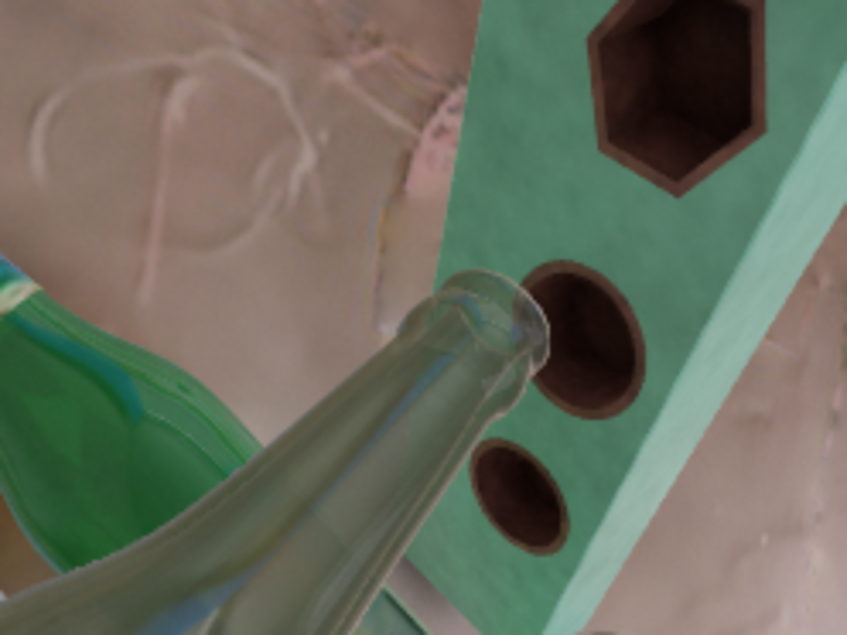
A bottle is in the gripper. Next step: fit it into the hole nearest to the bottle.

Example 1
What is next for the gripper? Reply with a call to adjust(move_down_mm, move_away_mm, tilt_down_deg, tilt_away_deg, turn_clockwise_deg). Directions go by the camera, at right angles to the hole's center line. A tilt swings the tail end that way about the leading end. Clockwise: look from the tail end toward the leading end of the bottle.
adjust(13.1, 5.9, -16, -4, 0)
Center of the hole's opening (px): [574, 343]
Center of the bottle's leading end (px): [499, 316]
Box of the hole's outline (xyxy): [520, 273, 635, 409]
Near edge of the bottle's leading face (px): [534, 295]
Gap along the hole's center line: 19.1 mm
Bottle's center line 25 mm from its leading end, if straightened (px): [409, 367]
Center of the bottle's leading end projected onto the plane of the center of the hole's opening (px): [563, 281]
